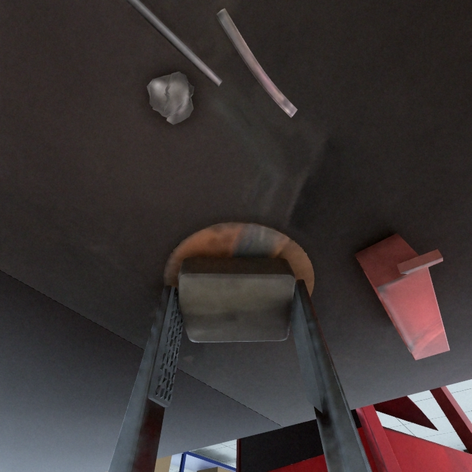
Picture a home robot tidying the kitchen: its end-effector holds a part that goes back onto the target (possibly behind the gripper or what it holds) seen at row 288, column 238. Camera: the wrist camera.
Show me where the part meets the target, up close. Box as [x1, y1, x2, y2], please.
[90, 130, 340, 380]
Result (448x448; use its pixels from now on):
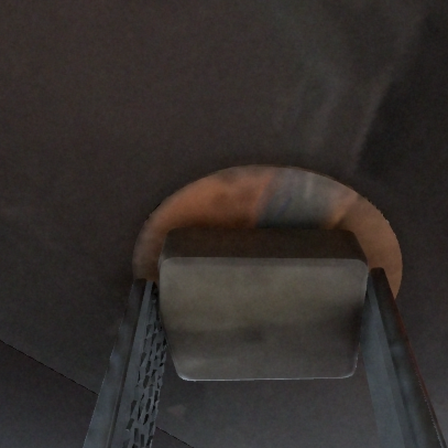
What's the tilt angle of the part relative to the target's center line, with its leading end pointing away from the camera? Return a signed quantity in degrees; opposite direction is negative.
-1
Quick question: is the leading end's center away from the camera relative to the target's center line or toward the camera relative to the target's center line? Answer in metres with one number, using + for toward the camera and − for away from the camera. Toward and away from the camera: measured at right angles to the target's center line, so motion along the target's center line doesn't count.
0.000
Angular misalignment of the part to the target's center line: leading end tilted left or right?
Left
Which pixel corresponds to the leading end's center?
(261, 294)
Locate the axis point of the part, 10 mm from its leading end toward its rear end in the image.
(261, 319)
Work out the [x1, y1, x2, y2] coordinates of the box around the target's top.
[132, 167, 402, 364]
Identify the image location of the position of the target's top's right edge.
(400, 287)
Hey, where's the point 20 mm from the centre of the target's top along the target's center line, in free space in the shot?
(265, 333)
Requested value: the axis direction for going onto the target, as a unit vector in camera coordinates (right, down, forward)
[0.02, -0.53, 0.85]
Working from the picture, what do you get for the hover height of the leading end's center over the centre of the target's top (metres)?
0.005 m
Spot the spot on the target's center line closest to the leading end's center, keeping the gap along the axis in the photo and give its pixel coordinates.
(265, 294)
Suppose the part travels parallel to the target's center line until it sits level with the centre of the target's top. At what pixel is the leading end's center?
(261, 284)
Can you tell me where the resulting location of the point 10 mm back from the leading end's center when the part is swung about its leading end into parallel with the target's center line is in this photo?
(260, 319)
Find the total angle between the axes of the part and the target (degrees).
2°
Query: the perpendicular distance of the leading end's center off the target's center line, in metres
0.002 m
